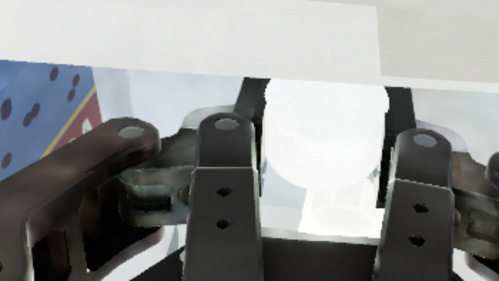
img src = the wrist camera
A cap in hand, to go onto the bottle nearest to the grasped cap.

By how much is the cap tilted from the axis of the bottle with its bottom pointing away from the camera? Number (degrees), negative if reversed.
7
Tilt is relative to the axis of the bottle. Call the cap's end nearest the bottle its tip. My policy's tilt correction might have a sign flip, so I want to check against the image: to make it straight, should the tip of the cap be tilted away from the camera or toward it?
The tip should be tilted toward the camera.
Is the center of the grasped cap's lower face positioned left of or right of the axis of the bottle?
Left
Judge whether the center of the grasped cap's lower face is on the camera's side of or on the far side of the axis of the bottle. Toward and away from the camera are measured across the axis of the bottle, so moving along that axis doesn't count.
Camera's side
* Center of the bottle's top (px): (346, 203)
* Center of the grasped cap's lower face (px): (322, 144)
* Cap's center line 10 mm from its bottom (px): (325, 116)
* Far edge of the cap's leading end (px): (328, 102)
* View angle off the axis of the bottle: 44°
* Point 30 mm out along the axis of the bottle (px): (358, 121)
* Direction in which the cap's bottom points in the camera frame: [-0.05, 0.65, 0.76]
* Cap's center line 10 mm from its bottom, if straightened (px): (325, 113)
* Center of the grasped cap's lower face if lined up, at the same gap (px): (355, 140)
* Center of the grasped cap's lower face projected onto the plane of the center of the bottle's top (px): (315, 207)
